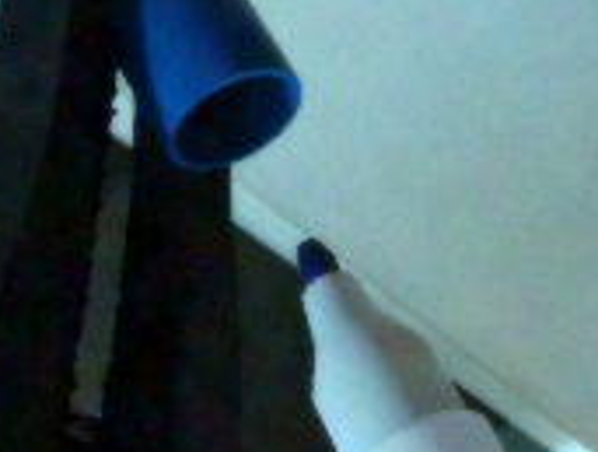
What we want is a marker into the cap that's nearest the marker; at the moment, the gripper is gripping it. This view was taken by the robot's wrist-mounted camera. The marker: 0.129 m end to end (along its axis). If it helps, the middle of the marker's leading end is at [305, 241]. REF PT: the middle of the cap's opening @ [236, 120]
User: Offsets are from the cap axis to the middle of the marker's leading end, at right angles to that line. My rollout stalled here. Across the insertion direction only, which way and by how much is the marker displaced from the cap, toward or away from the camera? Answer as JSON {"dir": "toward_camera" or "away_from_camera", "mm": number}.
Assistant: {"dir": "away_from_camera", "mm": 8.3}
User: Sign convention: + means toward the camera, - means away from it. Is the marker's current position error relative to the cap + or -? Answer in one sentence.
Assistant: The error is -.
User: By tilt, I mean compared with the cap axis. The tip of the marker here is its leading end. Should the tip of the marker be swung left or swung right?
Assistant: It should be swung left.
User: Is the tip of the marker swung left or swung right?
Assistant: It's swung right.
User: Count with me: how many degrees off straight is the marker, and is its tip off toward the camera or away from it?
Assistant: 8 degrees, away from the camera.
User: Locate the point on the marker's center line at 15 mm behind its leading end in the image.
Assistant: [362, 354]
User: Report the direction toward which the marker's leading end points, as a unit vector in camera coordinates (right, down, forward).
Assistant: [-0.43, -0.77, 0.46]
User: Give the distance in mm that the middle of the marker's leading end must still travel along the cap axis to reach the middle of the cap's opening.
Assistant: 11.5 mm
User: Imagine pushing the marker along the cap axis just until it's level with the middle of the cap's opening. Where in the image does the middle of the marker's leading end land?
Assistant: [254, 157]
